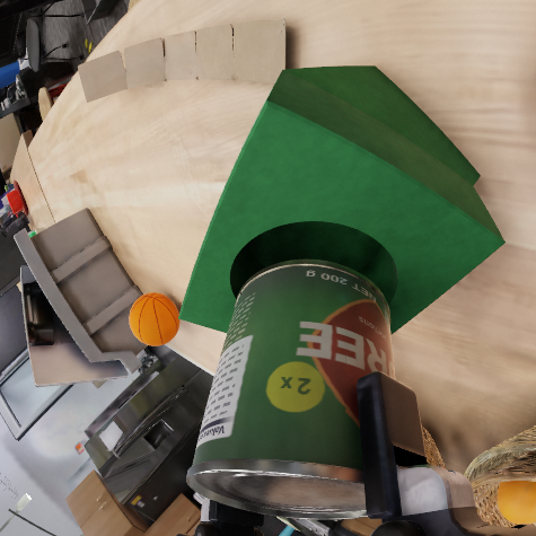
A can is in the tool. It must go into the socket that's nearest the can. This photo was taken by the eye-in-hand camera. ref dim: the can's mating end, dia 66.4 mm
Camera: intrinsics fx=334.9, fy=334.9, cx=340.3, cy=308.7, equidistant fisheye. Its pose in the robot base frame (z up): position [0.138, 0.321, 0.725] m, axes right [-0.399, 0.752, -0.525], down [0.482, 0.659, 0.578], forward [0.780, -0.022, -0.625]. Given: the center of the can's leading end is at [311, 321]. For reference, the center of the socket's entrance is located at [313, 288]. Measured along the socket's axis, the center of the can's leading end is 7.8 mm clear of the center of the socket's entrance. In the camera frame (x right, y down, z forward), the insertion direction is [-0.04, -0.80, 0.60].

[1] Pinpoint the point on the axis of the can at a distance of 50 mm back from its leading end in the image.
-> [301, 430]
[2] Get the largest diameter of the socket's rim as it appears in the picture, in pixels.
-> 168 px
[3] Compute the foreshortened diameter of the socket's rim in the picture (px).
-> 113 px
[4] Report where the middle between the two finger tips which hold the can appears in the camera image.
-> [300, 398]
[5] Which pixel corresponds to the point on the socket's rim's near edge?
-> [315, 221]
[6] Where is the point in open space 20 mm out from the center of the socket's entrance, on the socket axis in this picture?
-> [313, 328]
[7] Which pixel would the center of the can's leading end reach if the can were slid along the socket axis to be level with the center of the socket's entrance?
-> [312, 306]
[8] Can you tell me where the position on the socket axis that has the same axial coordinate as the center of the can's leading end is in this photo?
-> [313, 303]
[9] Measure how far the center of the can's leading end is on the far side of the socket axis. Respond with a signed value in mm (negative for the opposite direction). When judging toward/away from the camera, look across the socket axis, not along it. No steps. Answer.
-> +12.2
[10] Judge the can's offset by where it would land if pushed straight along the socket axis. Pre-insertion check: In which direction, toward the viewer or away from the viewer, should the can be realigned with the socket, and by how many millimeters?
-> Toward the viewer, 12.2 mm
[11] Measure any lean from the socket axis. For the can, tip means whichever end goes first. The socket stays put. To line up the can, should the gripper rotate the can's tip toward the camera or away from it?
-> Rotate the tip 7.1° toward the camera.
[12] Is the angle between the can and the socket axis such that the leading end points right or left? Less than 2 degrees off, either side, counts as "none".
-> Right
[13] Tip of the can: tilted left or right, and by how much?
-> Right by 3.9°
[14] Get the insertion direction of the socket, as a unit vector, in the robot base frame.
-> [0.10, -0.57, -0.81]
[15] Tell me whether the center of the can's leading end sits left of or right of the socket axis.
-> Left
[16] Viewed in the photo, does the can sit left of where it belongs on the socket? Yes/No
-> Yes
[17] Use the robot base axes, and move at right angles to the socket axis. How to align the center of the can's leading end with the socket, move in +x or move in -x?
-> -x
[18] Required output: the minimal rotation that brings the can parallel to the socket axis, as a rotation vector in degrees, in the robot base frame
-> [-6, 4, -4]
